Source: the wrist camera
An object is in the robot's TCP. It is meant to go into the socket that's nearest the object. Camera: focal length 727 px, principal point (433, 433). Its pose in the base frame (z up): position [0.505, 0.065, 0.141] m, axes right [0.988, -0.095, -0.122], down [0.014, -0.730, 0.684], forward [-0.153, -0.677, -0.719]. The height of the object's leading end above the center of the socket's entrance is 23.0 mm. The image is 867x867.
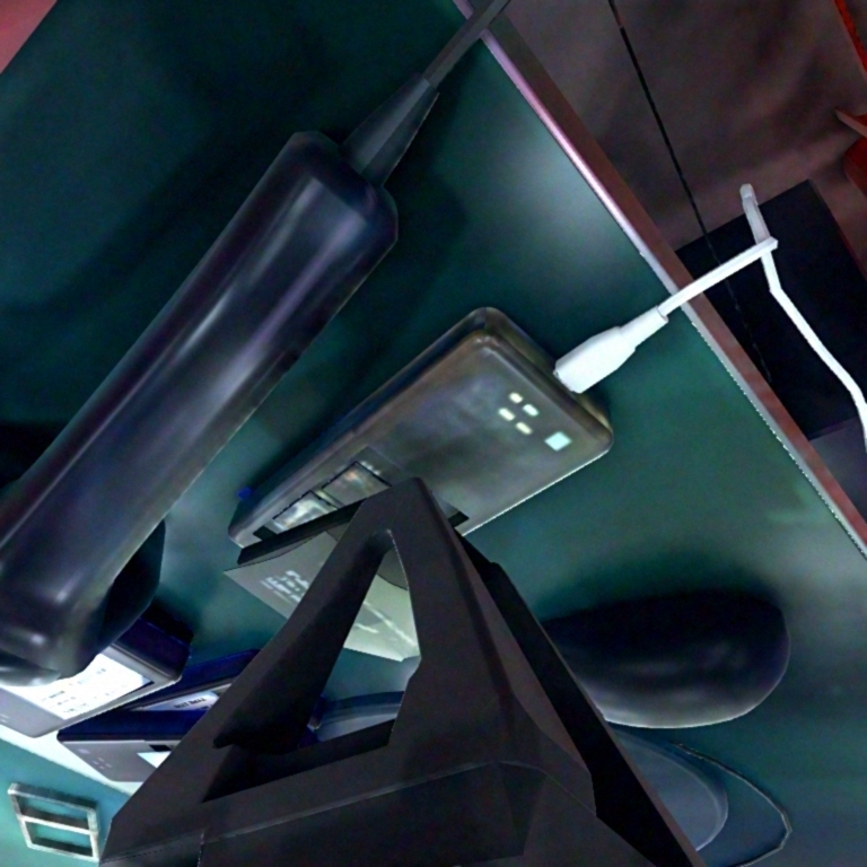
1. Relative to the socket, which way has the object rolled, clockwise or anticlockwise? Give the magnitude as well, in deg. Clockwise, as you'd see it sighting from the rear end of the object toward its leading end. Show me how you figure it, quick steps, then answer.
Across its leading end, its midline runs from (317, 515) to (407, 590)
Matched to the socket, that would run from (308, 520) to (416, 586)
So it's rolled about 11° clockwise
=> clockwise, 11°
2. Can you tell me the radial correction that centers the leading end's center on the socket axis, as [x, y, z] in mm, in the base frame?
[-9.8, -17.6, 0.0]
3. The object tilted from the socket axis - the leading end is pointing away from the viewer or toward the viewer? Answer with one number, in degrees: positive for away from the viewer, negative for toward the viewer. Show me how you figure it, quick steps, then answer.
If it were straight, the object would be seen about 54° from end-on
It's seen about 56° from end-on
Its rear end leans 56 - 54 = 2° away from the viewer, so its leading end points toward the viewer
=> -2
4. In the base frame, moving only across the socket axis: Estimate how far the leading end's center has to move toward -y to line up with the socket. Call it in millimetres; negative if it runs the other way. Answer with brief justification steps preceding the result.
Move to the right ≈ -3.9 mm, along [0.95, -0.31, 0.00]
Move away from the viewer ≈ 19.7 mm, along [-0.31, -0.95, 0.00]
y: -3.9 × -0.31 + 19.7 × -0.95 = -17.5 mm
=> +17.5
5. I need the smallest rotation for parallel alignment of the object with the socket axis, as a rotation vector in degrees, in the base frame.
[-2, 1, 0]
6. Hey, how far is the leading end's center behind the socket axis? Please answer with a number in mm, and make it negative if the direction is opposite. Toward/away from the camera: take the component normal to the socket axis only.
-19.7
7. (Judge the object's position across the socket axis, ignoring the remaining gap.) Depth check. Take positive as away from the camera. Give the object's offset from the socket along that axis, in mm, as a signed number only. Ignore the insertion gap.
-19.7
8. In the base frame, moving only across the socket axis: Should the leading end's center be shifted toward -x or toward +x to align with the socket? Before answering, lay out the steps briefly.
Move to the right ≈ -3.9 mm, along [0.95, -0.31, 0.00]
Move away from the viewer ≈ 19.7 mm, along [-0.31, -0.95, 0.00]
x: -3.9 × 0.95 + 19.7 × -0.31 = -9.8 mm
=> -x
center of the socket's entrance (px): (356, 526)
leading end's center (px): (364, 554)
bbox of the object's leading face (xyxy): [241, 479, 494, 613]
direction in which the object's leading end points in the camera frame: [0.13, -0.70, 0.70]
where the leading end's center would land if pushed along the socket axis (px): (381, 484)
